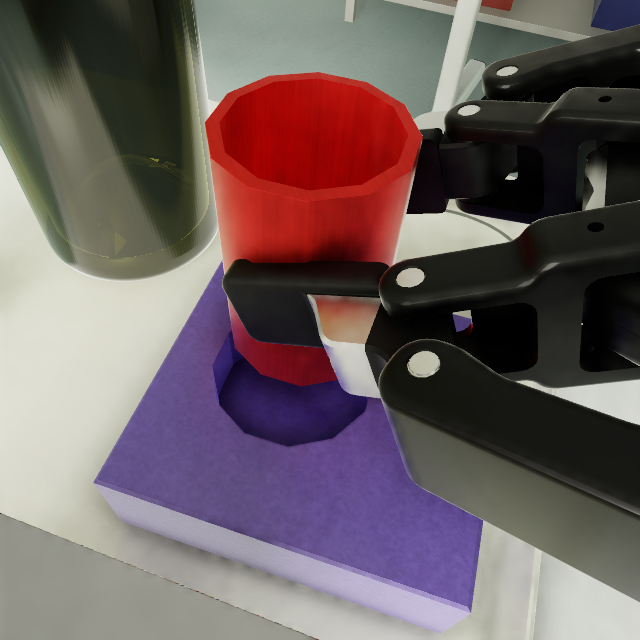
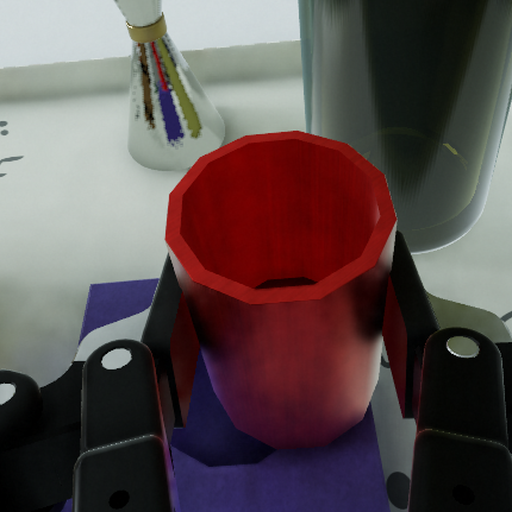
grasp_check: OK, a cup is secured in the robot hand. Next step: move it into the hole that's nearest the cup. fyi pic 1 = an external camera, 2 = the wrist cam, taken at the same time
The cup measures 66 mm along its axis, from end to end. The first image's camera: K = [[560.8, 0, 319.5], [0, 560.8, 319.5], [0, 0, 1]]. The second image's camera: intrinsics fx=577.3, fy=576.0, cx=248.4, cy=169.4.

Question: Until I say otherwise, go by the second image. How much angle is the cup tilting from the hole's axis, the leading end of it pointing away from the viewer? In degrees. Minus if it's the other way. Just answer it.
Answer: -0.3
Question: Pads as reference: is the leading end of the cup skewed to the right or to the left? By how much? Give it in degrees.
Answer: 0.5 degrees right
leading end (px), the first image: (305, 321)
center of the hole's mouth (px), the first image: (293, 370)
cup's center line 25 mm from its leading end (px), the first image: (308, 264)
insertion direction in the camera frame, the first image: [-0.05, 0.60, 0.80]
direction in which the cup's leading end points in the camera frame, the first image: [-0.05, 0.61, 0.79]
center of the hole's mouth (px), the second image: (232, 378)
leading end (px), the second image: (293, 365)
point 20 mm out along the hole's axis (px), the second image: (221, 342)
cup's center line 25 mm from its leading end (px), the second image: (288, 316)
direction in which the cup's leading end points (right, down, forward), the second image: [0.10, 0.71, 0.70]
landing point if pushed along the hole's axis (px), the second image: (293, 366)
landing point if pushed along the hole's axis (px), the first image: (305, 322)
